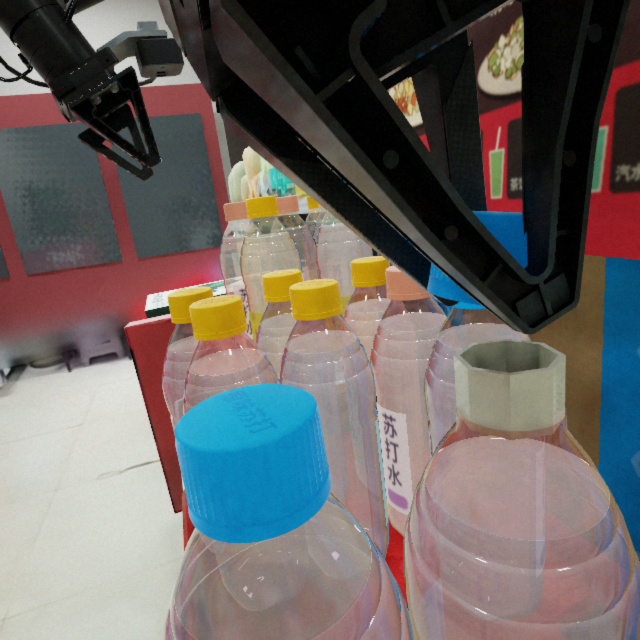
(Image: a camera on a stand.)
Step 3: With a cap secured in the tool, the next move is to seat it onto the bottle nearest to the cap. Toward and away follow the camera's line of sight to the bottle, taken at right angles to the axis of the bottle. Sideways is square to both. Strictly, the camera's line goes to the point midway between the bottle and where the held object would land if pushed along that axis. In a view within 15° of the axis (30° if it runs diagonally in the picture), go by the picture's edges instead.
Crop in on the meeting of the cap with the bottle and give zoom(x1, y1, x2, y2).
zoom(320, 150, 610, 440)
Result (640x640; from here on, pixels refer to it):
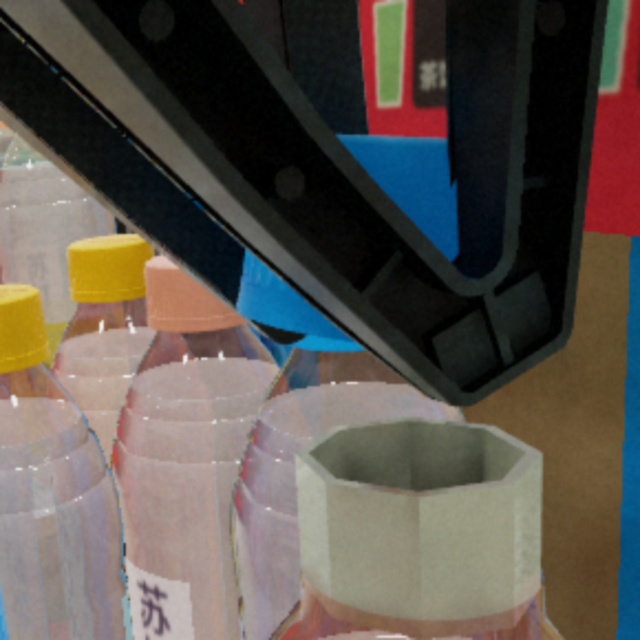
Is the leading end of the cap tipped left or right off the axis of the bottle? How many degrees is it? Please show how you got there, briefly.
Leading end at [381, 320]
10 mm back along its center line: [393, 229]
If it were straight, that would be at [378, 230]
The difference has a component of 15.3 px right
At about 9.95 px/mm, that's 15.3 / 9.95 = 1.5 mm
Its rear end leans asin(1.5 / 10) = 9° that way, so its leading end points left
So: Left, 9°
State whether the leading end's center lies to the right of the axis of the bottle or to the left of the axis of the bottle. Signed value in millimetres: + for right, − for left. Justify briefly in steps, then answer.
Leading end at [381, 320], bottle at [412, 452]
Gap along the axis ≈ 15.5 mm
Pushed straight on, it lands at [385, 451]
Its miss has a component of 27.8 px left
Scale that way ≈ 9.47 px/mm
Offset = 27.8 / 9.47 = 2.9 mm
So: -2.9
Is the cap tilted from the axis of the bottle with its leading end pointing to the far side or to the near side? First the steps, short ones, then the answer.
Leading end at [381, 320]
10 mm back along its center line: [393, 229]
If it were straight, that would be at [378, 230]
The difference has a component of 1.0 px to the far side
At about 1.36 px/mm, that's 1.0 / 1.36 = 0.7 mm
Its rear end leans asin(0.7 / 10) = 4° that way, so its leading end points to the near side
So: Near side
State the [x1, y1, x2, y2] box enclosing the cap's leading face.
[236, 296, 541, 350]
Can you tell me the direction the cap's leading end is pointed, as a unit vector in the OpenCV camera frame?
[-0.04, 0.97, 0.24]
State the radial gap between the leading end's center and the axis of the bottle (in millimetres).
3.0 mm
